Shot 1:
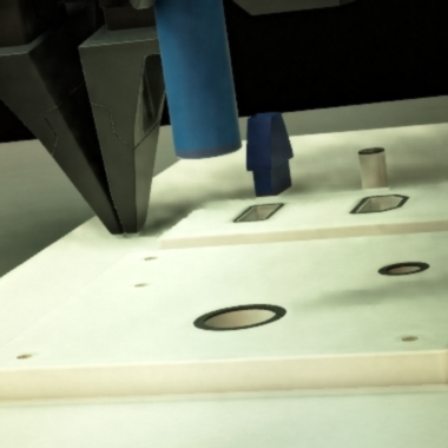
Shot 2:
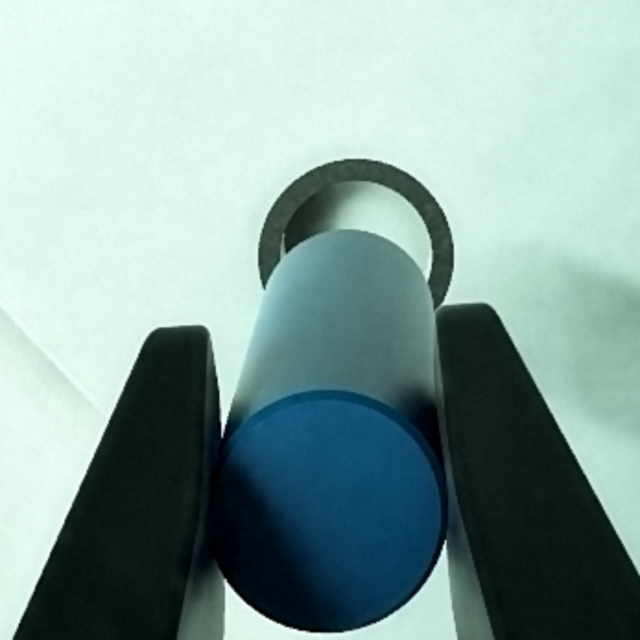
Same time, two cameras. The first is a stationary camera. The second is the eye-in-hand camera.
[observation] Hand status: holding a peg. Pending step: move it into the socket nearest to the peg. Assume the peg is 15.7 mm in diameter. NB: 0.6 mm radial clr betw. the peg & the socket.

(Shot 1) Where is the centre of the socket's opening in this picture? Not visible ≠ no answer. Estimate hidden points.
(239, 317)

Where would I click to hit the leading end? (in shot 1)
(209, 152)

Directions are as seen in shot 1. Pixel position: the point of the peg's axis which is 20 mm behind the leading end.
(197, 68)

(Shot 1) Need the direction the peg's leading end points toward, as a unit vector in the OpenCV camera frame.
[0.15, 0.97, 0.19]

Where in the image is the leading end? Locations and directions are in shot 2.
(347, 314)

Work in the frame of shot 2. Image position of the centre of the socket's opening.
(356, 256)

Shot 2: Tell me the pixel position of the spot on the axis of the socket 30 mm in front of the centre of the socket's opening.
(348, 331)

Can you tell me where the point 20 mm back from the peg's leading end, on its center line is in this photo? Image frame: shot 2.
(340, 379)

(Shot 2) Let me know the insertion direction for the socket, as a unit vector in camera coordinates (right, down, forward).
[-0.02, -0.02, 1.00]

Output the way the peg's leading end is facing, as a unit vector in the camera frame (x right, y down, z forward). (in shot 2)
[-0.02, -0.01, 1.00]

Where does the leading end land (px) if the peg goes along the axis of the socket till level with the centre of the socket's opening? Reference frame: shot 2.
(357, 220)

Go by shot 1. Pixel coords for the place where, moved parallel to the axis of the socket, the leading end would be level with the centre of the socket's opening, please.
(231, 314)

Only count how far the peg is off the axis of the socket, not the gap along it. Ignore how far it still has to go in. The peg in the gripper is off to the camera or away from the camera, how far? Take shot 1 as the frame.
Away from the camera, 3.7 mm.

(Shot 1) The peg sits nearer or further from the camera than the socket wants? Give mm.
Further, 3.7 mm.

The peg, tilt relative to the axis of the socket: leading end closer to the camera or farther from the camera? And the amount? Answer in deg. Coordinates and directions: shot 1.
0 deg

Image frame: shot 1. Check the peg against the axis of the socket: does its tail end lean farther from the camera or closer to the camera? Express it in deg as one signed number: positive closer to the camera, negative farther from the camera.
0
